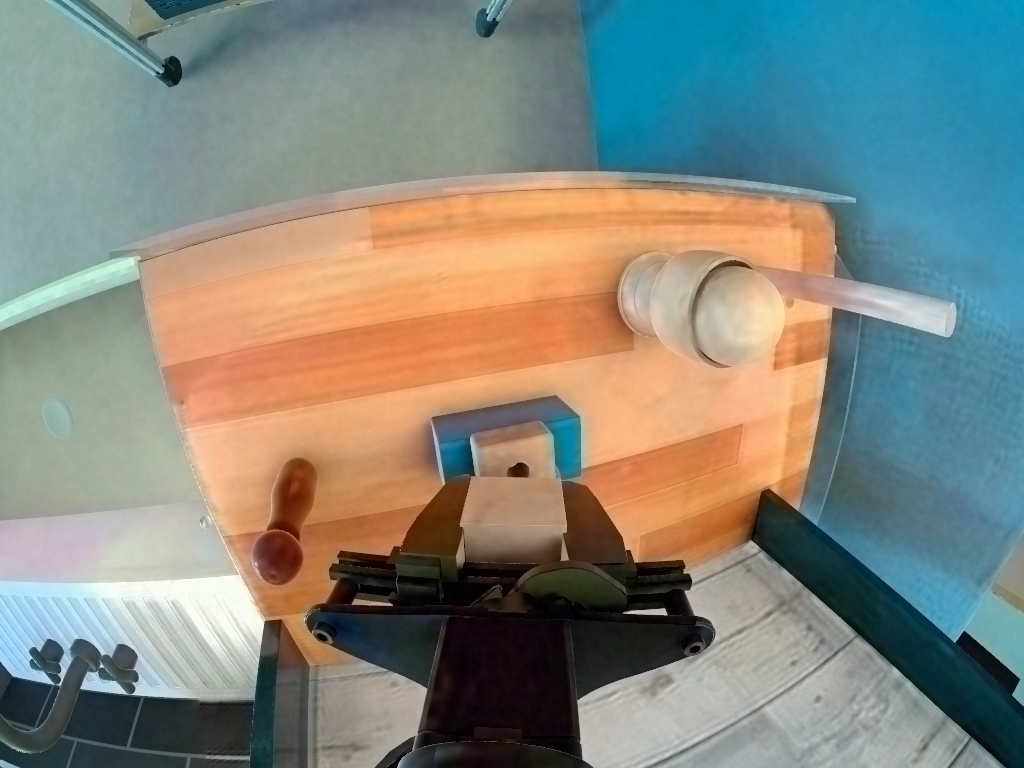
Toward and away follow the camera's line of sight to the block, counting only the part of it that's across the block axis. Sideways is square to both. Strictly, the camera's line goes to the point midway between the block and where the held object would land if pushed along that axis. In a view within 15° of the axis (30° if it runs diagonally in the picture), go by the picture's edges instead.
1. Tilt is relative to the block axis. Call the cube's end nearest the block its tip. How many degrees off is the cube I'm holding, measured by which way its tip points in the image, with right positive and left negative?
15.3°
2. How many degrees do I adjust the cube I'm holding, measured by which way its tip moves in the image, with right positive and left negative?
-15.3°
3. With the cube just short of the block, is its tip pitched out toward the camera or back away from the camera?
Back away from the camera
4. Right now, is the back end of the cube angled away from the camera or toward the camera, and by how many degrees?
Toward the camera, 9.9 degrees
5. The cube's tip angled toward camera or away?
away
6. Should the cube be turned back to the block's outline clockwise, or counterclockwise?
counterclockwise
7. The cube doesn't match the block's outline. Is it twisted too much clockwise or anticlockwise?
clockwise
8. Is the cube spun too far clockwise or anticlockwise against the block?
clockwise
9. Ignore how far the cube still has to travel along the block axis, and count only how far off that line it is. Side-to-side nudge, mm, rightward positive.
8 mm
